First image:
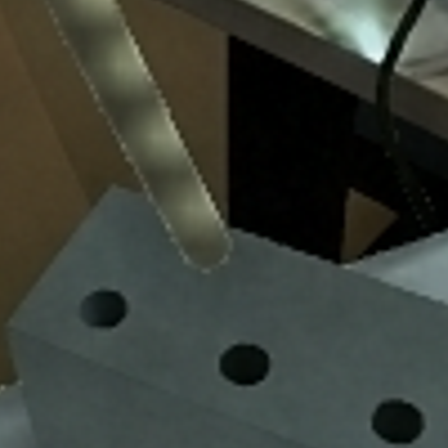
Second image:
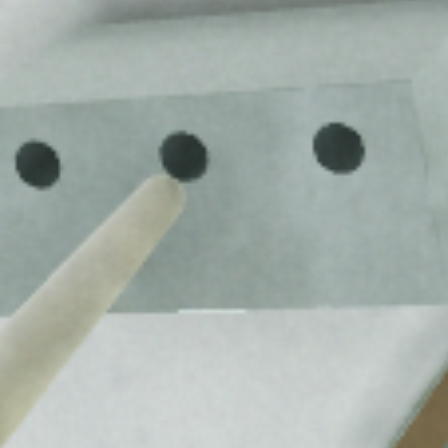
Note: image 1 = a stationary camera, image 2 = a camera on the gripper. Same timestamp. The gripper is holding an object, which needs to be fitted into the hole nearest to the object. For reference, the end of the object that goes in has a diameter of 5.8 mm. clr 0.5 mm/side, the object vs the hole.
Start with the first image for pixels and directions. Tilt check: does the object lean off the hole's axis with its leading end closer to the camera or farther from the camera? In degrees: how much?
Farther, 4 degrees

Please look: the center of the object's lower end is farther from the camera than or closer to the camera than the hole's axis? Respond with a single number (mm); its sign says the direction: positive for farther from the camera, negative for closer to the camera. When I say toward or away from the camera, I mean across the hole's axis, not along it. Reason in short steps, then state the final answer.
The first image: leading end at [211, 255], hole at [245, 364]
The second image: leading end at [163, 197], hole at [184, 156]
Let g be the gap along the axis, d the offset away from the first image's camera, and s the offset to the right in the first image
s ≈ -4.1 mm
In the first image it looks 12.7 mm out along the axis: 0.59 g + 0.81 d + 0.02 s = 12.7
In the second image it looks 1.7 mm across the axis (down is positive): 0.98 d - 0.19 s = 1.7
Solving: g = 20.4 mm, d = 0.9 mm
So: +0.9

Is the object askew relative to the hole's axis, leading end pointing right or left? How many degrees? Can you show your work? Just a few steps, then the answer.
Leading end at [211, 255]
30 mm back along its center line: [117, 75]
If it were straight, that would be at [210, 52]
The difference has a component of 92.4 px left
At about 10.06 px/mm, that's 92.4 / 10.06 = 9.2 mm
Its back end leans asin(9.2 / 30) = 18° that way, so its leading end points right
So: Right, 18 degrees

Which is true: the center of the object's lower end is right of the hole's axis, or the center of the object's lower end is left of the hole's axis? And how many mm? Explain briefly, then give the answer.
Leading end at [211, 255], hole at [245, 364]
Gap along the axis ≈ 20.3 mm
Pushed straight in, it lands at [213, 358]
Its miss has a component of 31.1 px left
Scale that way ≈ 7.56 px/mm
Offset = 31.1 / 7.56 = 4.1 mm
So: Left, 4.1 mm
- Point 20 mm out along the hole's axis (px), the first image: [245, 263]
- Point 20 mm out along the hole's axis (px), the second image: [134, 205]
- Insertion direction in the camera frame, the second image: [0.39, -0.12, 0.92]
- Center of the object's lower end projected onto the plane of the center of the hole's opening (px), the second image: [211, 148]

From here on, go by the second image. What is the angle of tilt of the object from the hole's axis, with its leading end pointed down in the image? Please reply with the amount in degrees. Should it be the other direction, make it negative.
+13

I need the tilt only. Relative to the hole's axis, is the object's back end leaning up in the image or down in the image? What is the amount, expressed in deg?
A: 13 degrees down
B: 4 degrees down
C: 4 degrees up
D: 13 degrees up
D
